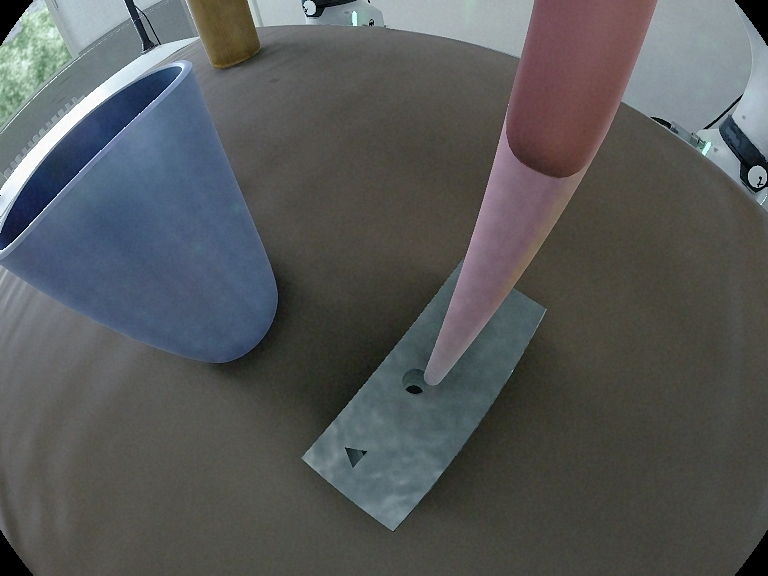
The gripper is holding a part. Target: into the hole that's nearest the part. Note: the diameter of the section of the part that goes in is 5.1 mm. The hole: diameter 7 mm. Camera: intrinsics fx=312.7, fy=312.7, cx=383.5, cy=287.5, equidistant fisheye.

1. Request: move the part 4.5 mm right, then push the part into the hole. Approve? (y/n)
No. That move goes the wrong way. Shift the part 4.5 mm left. Then slide it straight in.

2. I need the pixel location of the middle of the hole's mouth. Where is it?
(415, 381)

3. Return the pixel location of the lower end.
(432, 377)

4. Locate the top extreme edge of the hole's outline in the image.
(414, 368)

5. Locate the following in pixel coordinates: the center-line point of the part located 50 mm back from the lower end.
(475, 299)

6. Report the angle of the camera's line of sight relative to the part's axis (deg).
11.8°

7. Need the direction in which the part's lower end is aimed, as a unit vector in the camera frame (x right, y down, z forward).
[0.04, 0.45, 0.89]

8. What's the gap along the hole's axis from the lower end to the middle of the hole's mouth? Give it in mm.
Hard to tell from nearly end-on: probably 0 to 9 mm. A side view would settle it.

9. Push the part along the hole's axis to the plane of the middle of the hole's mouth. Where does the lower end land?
(431, 378)
